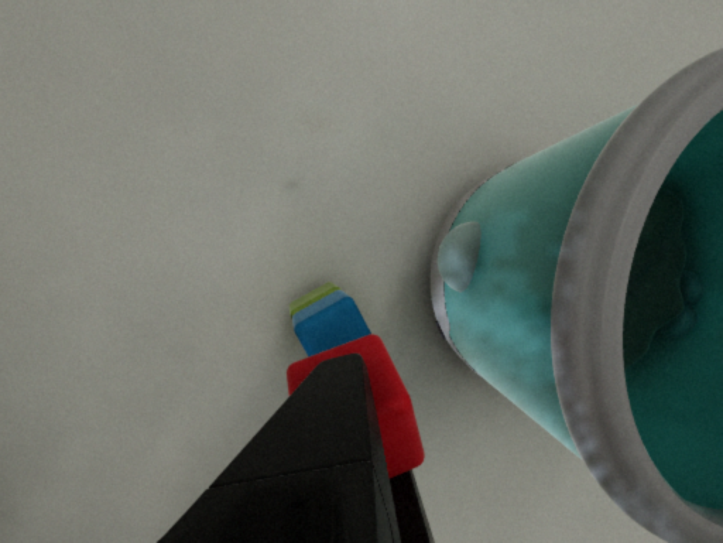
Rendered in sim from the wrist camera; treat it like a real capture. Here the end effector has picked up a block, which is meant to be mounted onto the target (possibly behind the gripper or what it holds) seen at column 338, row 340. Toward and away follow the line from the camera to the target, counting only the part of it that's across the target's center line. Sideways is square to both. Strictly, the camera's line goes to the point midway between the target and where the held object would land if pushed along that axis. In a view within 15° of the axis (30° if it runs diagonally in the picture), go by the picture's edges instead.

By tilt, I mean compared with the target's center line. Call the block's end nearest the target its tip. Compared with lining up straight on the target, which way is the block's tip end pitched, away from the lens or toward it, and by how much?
Toward the lens, 21°

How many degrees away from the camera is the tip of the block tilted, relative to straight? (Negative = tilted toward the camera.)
-21°

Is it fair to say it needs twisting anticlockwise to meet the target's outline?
Yes

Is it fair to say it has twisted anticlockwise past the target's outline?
No

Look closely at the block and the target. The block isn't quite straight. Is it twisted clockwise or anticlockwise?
clockwise

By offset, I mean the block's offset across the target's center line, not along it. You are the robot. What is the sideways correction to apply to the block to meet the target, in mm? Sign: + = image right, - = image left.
+4 mm
